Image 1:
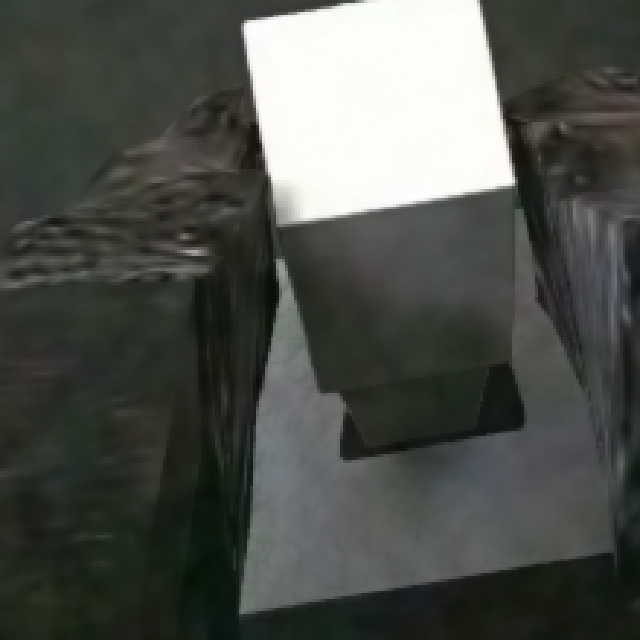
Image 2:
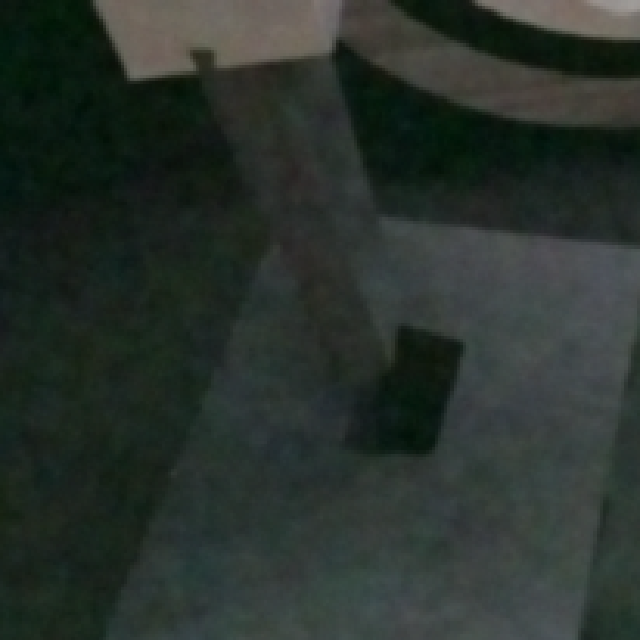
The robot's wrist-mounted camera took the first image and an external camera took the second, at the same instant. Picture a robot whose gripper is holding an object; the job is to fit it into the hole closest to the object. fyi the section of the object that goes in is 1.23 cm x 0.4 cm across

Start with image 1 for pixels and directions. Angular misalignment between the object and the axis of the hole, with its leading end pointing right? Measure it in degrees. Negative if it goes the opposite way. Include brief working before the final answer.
Leading end at (417, 414)
50 mm back along its center line: (389, 200)
If it were straight, that would be at (162, 89)
The difference has a component of 215.0 px right
At about 15.91 px/mm, that's 215.0 / 15.91 = 13.5 mm
Its tail end leans asin(13.5 / 50) = 16° that way, so its leading end points left
So: -16
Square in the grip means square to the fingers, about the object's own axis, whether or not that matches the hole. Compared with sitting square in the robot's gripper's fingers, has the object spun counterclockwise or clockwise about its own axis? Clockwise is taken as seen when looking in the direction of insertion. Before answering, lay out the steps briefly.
Across its leading end, its midline runs from (361, 424) to (472, 404)
Square in the fingers, that would run from (360, 418) to (473, 410)
So it's rolled about 6° counterclockwise
So: Counterclockwise
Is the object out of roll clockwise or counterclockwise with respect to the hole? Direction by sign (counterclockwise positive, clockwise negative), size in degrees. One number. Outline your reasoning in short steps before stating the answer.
Across its leading end, its midline runs from (361, 424) to (472, 404)
Matched to the hole, that would run from (360, 419) to (473, 409)
So it's rolled about 5° counterclockwise
So: 5
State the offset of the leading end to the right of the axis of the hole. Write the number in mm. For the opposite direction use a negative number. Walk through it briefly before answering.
Leading end at (417, 414), hole at (429, 406)
Gap along the axis ≈ 4.1 mm
Pushed straight in, it lands at (433, 435)
Its miss has a component of 2.7 px right
Scale that way ≈ 12.36 px/mm
Offset = 2.7 / 12.36 = 0.2 mm
So: 0.2
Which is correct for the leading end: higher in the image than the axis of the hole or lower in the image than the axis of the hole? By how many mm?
Lower, 2.6 mm
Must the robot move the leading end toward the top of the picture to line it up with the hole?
Yes
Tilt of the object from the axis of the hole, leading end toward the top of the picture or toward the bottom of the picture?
Up
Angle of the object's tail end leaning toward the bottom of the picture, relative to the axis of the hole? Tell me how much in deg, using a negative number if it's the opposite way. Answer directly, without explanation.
11
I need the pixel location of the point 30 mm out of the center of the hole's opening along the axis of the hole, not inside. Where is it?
(296, 232)
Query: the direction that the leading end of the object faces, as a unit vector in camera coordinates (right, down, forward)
[0.09, 0.33, 0.94]
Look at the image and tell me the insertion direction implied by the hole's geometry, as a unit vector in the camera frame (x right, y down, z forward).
[0.36, 0.47, 0.81]
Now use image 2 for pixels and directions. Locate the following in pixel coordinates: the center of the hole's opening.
(405, 390)
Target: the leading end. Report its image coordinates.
(373, 342)
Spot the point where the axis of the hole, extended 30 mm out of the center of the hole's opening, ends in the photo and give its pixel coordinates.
(423, 1)
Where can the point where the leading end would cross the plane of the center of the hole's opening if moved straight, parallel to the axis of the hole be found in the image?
(372, 386)
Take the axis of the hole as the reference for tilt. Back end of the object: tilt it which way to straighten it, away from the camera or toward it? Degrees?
Away from the camera, 13°
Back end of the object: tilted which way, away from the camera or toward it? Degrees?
Toward the camera, 13°
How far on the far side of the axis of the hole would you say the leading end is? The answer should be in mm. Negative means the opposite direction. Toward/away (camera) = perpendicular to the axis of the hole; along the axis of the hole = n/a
0.3
